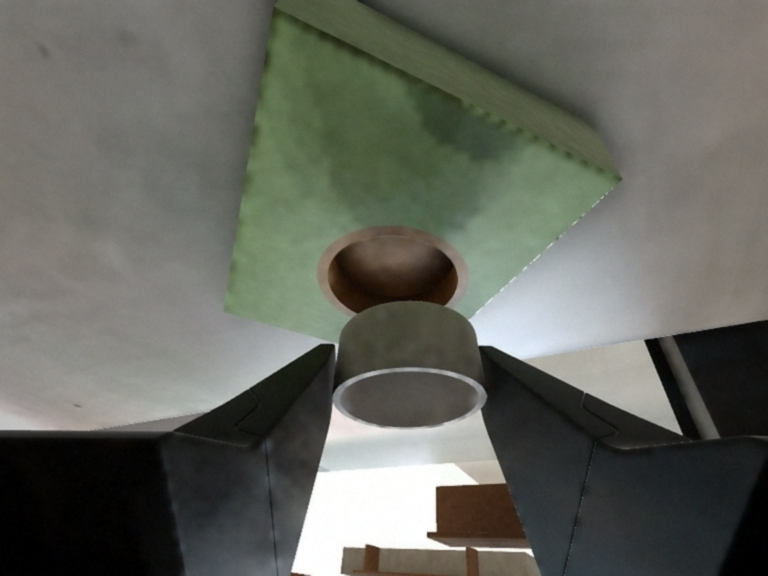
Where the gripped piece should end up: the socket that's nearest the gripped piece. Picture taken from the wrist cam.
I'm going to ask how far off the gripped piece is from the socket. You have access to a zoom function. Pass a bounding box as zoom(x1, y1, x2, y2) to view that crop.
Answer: zoom(250, 160, 550, 460)
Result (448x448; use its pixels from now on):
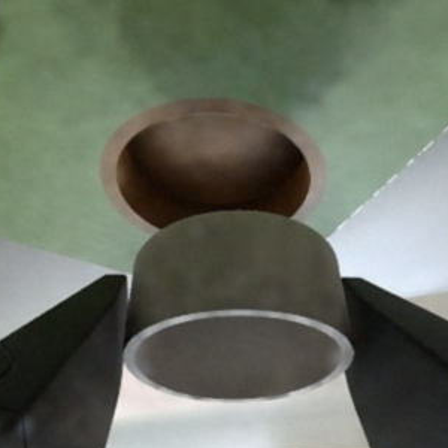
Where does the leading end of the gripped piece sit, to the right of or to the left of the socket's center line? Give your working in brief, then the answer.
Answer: Leading end at (235, 264), socket at (212, 185)
Gap along the axis ≈ 19.2 mm
Pushed straight in, it lands at (238, 187)
Its miss has a component of 25.6 px to the right
Scale that way ≈ 4.74 px/mm
Offset = 25.6 / 4.74 = 5.4 mm
Final answer: right
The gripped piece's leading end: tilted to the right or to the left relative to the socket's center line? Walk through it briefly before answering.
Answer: Leading end at (235, 264)
10 mm back along its center line: (236, 312)
If it were straight, that would be at (233, 312)
The difference has a component of 3.2 px to the right
At about 5.61 px/mm, that's 3.2 / 5.61 = 0.6 mm
Its tail end leans asin(0.6 / 10) = 3° that way, so its leading end points to the left
Final answer: left
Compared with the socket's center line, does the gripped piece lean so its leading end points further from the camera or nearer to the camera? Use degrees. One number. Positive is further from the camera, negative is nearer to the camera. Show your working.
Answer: Leading end at (235, 264)
10 mm back along its center line: (236, 312)
If it were straight, that would be at (233, 312)
The difference has a component of 0.5 px further from the camera
At about 2.67 px/mm, that's 0.5 / 2.67 = 0.2 mm
Its tail end leans asin(0.2 / 10) = 1° that way, so its leading end points nearer to the camera
Final answer: -1
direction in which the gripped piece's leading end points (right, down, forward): [0.02, -0.78, 0.62]
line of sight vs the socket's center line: 50°
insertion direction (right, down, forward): [0.08, -0.77, 0.63]
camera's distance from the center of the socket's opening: 12.2 cm
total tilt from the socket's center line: 3°
